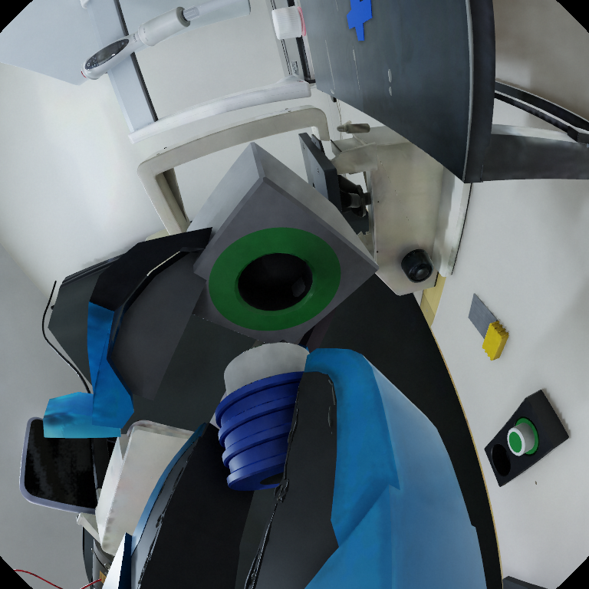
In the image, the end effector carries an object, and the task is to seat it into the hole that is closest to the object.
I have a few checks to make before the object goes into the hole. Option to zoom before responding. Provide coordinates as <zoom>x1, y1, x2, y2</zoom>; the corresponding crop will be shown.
<zoom>20, 170, 330, 480</zoom>
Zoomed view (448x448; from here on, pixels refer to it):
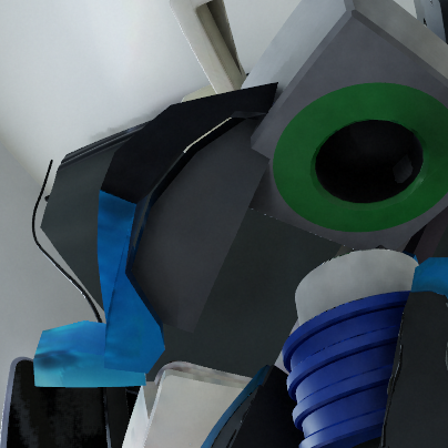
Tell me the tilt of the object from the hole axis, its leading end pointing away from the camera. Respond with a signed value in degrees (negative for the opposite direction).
-1
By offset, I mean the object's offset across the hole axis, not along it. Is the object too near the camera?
No
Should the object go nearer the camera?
Yes
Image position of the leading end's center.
(358, 287)
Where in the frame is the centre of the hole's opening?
(370, 168)
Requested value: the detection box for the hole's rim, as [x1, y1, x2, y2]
[312, 120, 426, 209]
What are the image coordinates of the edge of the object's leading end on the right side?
(419, 270)
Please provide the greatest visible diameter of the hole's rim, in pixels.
115
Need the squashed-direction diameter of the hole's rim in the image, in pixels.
87
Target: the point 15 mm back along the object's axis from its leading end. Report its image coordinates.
(373, 340)
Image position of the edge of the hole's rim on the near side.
(363, 121)
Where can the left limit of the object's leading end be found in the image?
(296, 302)
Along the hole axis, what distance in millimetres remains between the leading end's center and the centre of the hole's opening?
35.8 mm
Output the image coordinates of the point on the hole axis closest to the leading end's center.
(393, 266)
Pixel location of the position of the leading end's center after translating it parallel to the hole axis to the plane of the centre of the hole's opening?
(343, 189)
